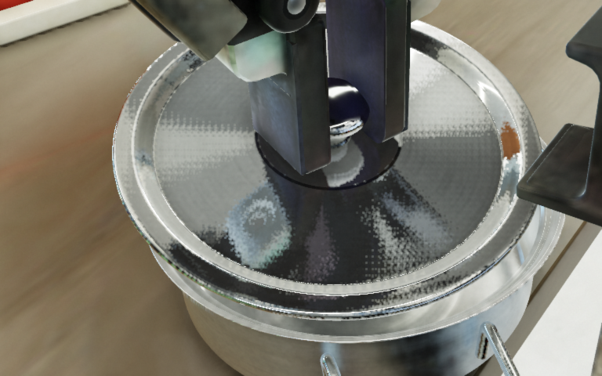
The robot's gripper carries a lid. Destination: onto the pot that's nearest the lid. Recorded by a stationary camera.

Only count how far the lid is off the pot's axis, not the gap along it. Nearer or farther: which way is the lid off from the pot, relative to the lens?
Farther
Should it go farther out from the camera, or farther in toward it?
Farther in toward the camera, 2.1 mm.
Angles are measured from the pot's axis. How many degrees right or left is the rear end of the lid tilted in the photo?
6° right.
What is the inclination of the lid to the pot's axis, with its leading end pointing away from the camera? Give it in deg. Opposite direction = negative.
10
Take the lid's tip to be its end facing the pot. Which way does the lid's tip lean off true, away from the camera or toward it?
Away
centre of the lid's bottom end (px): (327, 142)
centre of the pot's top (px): (350, 183)
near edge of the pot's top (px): (362, 342)
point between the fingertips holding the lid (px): (332, 134)
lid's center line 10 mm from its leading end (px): (330, 111)
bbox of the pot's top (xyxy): [141, 72, 566, 342]
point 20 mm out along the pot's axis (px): (347, 113)
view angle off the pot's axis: 51°
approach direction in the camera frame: [0.07, 0.78, 0.63]
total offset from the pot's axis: 5.3 mm
